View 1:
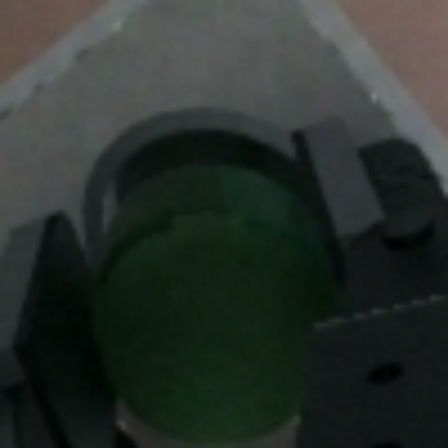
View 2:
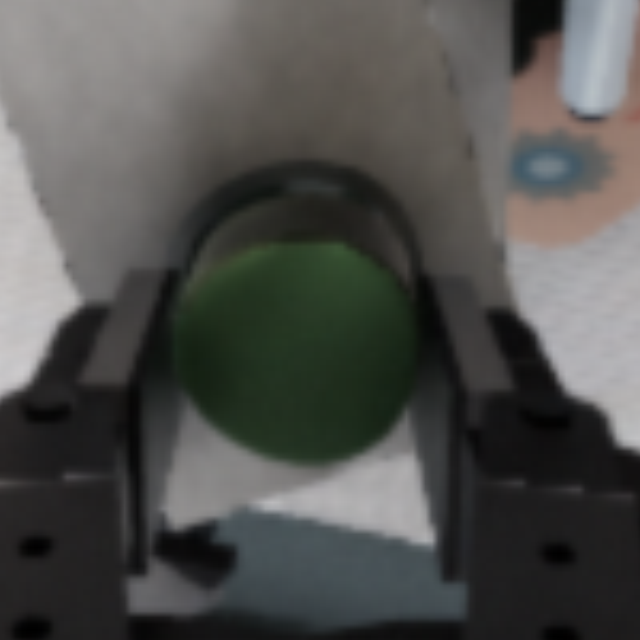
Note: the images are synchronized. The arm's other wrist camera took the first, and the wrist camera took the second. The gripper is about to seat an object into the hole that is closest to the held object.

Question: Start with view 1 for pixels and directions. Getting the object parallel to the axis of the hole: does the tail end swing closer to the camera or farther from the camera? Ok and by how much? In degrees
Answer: Farther, 3 deg

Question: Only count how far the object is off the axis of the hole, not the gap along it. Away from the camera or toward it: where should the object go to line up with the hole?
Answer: Toward it

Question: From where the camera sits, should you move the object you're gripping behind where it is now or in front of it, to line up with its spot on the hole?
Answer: In front

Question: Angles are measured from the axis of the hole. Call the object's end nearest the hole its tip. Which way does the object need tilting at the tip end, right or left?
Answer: Right

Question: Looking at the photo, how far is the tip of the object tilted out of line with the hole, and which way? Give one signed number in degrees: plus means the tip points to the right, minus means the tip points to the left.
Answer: -4°
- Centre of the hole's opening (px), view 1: (213, 234)
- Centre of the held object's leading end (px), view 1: (211, 270)
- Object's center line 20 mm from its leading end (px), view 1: (215, 340)
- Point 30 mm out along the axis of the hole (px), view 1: (197, 346)
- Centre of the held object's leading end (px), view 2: (303, 294)
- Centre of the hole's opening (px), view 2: (295, 286)
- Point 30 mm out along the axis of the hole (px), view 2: (317, 383)
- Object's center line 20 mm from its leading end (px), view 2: (302, 361)
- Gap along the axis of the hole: 7.2 mm
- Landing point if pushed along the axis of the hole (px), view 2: (299, 274)
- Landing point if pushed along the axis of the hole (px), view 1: (214, 246)

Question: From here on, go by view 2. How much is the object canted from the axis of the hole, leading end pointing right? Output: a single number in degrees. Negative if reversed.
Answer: 6

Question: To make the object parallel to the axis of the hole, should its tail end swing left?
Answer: No
